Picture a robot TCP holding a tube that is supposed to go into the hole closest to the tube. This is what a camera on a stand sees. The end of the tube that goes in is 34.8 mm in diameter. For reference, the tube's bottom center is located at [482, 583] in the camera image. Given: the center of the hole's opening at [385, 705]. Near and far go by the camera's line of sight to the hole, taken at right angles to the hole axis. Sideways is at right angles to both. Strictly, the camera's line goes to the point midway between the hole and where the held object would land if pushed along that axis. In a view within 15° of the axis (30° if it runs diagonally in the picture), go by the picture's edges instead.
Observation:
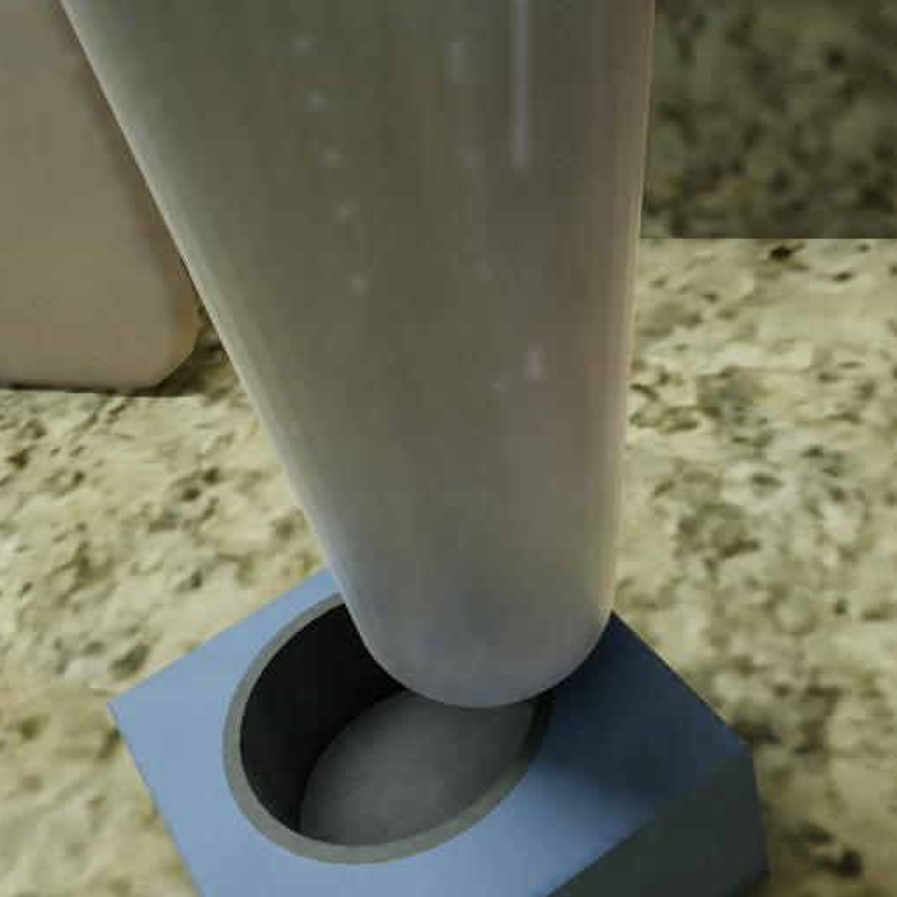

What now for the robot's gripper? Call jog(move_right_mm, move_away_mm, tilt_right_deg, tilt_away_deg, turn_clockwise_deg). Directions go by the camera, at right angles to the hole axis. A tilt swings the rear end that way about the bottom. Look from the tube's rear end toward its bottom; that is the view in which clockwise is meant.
jog(-18.1, -4.0, -2, 19, 0)
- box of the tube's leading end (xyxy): [352, 469, 614, 709]
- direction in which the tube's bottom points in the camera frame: [0.07, 0.45, 0.89]
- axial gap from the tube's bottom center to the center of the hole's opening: 0.96 cm
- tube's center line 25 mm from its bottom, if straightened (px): [431, 447]
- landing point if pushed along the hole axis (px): [499, 628]
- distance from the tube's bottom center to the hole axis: 1.85 cm
